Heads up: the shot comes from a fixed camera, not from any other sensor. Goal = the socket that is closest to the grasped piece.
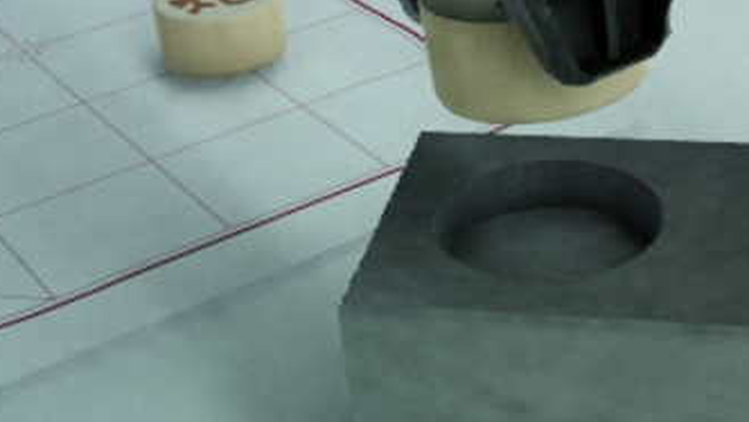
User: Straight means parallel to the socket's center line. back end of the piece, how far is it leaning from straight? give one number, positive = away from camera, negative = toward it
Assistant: +3°
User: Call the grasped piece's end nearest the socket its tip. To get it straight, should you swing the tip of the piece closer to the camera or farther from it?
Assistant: farther
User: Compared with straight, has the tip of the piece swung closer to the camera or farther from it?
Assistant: closer
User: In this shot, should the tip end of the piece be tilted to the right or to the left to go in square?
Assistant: It should be tilted to the left.
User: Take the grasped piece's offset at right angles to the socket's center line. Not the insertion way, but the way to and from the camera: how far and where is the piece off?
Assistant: 9.2 mm too close to the camera
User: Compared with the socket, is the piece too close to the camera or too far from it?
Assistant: Too close
